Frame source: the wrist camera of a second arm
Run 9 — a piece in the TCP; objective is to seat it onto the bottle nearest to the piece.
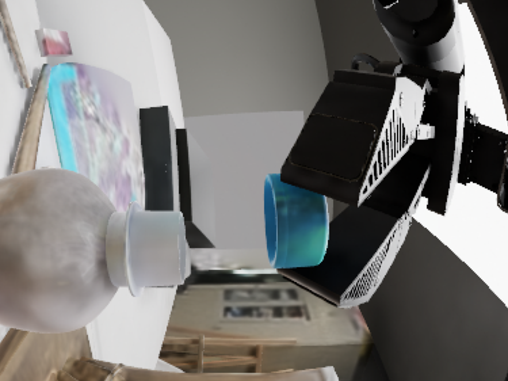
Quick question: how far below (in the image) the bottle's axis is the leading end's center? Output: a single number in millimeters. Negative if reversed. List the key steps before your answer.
Leading end at (270, 221), bottle at (182, 248)
Gap along the axis ≈ 30.5 mm
Pushed straight on, it lands at (182, 223)
Its miss has a component of 24.2 px toward the top of the picture
Scale that way ≈ 2.96 px/mm
Offset = 24.2 / 2.96 = 8.2 mm
Answer: -8.2

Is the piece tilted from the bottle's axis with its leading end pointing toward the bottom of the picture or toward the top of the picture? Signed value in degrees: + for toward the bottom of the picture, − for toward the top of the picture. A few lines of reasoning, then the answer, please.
Leading end at (270, 221)
10 mm back along its center line: (298, 219)
If it were straight, that would be at (298, 220)
The difference has a component of 0.6 px toward the top of the picture
At about 3.07 px/mm, that's 0.6 / 3.07 = 0.2 mm
Its back end leans asin(0.2 / 10) = 1° that way, so its leading end points toward the bottom of the picture
Answer: +1
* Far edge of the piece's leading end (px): (264, 222)
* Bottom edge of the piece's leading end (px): (271, 268)
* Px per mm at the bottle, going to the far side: 0.3
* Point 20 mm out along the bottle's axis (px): (240, 246)
